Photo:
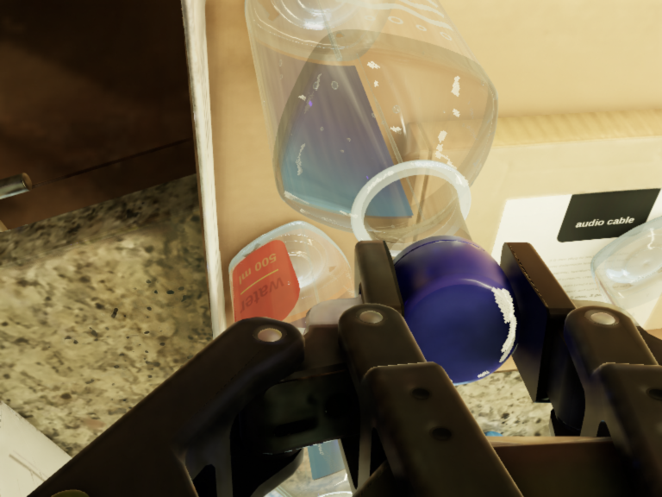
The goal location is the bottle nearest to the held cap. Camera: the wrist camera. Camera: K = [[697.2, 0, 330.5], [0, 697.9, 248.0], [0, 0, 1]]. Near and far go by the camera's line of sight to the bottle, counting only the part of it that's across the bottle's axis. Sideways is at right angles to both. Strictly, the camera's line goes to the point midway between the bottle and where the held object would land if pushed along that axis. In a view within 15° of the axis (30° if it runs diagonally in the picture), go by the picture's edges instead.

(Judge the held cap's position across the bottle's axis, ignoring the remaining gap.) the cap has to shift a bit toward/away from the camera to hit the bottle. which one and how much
toward, 1.8 mm
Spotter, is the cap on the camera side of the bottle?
No
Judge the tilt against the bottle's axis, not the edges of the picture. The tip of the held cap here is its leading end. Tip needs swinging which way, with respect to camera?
Toward the camera.
